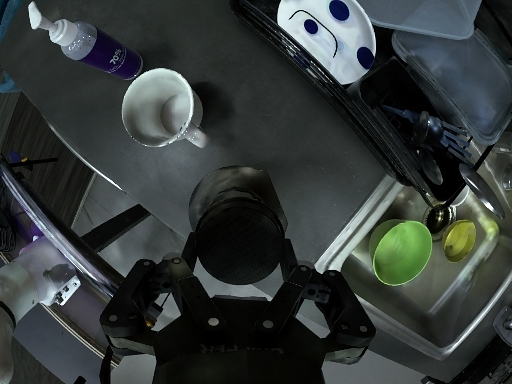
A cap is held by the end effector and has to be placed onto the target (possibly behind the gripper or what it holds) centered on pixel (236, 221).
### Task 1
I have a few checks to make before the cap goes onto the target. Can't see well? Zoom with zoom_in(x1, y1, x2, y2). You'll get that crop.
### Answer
zoom_in(170, 160, 310, 300)
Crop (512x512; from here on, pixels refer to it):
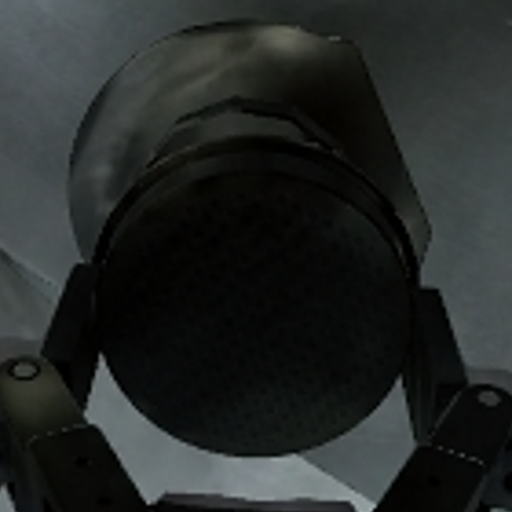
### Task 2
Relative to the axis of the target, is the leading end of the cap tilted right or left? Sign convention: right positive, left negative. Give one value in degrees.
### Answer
-5
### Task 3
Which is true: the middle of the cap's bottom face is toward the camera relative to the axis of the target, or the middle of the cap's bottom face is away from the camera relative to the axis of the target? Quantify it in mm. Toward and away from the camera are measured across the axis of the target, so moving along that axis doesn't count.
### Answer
away, 2.3 mm
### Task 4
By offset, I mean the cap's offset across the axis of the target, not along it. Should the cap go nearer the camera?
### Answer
Yes
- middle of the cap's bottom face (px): (254, 292)
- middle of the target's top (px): (243, 223)
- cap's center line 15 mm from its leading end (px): (254, 320)
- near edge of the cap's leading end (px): (296, 137)
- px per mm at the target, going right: 3.8
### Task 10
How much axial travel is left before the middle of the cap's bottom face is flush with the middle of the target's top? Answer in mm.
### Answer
Unclear at this size: roughly 30 to 55 mm. A closer look would settle it.
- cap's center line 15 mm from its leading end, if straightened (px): (249, 319)
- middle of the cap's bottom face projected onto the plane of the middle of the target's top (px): (266, 237)
